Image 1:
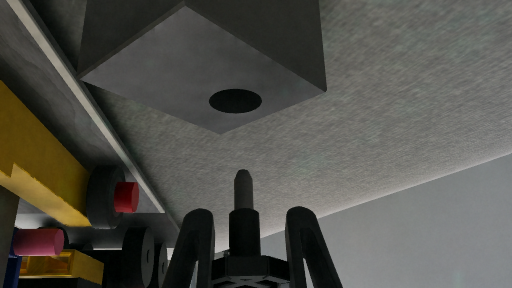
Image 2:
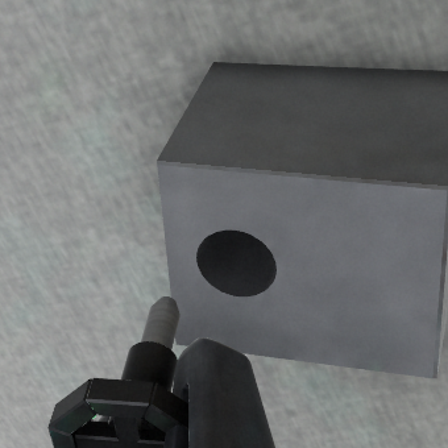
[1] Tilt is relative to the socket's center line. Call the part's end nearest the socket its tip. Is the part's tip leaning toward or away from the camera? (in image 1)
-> It's leaning away from the camera.

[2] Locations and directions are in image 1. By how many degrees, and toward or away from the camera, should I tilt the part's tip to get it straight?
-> 8 degrees, toward the camera.

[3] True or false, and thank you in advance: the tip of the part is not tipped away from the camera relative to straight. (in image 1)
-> False

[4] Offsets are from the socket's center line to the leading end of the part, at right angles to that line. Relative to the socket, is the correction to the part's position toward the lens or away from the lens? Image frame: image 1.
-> Toward the lens

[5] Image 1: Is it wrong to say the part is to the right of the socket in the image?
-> No

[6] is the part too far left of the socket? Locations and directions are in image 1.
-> no
